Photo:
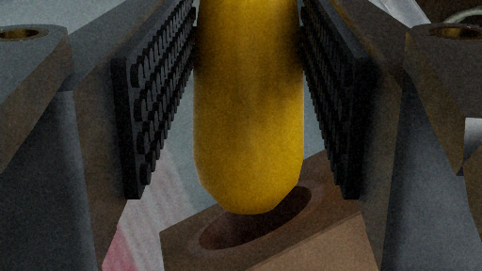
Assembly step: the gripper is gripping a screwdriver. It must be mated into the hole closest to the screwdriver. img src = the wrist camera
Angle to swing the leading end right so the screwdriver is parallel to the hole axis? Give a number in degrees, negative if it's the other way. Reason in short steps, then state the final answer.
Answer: Leading end at [248, 205]
30 mm back along its center line: [247, 91]
If it were straight, that would be at [200, 101]
The difference has a component of 46.5 px right
At about 3.97 px/mm, that's 46.5 / 3.97 = 11.7 mm
Its tail end leans asin(11.7 / 30) = 23° that way, so its leading end points left
Answer: 23
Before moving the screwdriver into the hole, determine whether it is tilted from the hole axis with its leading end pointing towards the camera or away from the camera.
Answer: Away
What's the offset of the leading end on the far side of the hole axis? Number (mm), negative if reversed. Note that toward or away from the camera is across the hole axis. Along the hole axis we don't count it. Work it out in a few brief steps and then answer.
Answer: Leading end at [248, 205], hole at [254, 215]
Gap along the axis ≈ 4.7 mm
Pushed straight in, it lands at [255, 220]
Its miss has a component of 4.9 px towards the camera
Scale that way ≈ 1.19 px/mm
Offset = 4.9 / 1.19 = 4.1 mm
Answer: -4.1
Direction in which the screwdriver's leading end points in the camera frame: [0.02, 0.98, 0.21]
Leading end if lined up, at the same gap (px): [247, 200]
